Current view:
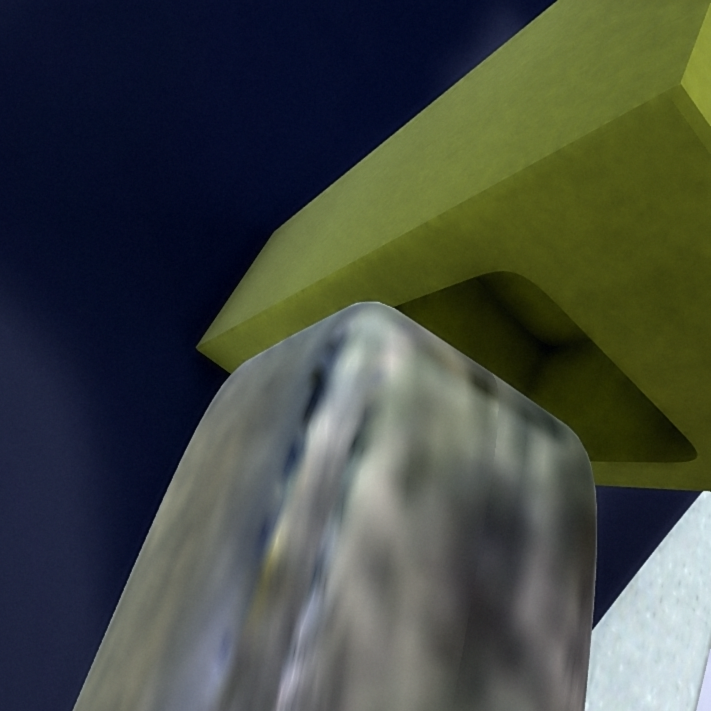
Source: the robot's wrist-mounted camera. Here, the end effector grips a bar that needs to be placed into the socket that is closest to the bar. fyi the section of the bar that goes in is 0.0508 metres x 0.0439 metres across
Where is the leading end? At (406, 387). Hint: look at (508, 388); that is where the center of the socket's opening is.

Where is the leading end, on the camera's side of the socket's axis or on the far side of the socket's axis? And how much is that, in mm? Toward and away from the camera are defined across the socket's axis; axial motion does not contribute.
Camera's side, 17.3 mm

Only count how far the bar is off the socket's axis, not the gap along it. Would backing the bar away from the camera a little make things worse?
No

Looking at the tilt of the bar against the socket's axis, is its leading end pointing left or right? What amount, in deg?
Left, 10°

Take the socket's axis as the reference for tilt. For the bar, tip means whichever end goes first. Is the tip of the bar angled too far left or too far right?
Too far left

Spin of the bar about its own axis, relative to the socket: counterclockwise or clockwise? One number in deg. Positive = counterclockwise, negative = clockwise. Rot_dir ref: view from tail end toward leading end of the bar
0

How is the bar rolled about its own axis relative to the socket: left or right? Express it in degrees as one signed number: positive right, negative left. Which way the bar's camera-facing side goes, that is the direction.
0

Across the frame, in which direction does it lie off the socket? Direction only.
left

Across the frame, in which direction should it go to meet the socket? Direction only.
right

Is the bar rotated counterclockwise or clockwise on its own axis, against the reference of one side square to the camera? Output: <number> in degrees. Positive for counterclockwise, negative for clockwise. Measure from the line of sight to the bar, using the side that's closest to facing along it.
-35

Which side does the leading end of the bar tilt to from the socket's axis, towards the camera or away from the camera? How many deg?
0°

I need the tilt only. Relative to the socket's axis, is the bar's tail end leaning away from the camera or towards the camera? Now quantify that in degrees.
0°

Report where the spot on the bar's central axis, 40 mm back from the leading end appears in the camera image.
(337, 647)

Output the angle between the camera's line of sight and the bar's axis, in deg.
65°

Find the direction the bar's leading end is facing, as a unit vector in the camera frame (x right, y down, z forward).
[0.29, -0.87, 0.39]

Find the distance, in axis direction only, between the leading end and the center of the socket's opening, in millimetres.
16.3 mm

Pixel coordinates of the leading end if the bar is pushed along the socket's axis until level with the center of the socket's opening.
(445, 309)

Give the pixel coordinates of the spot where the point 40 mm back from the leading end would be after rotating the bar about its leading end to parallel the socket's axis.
(288, 625)
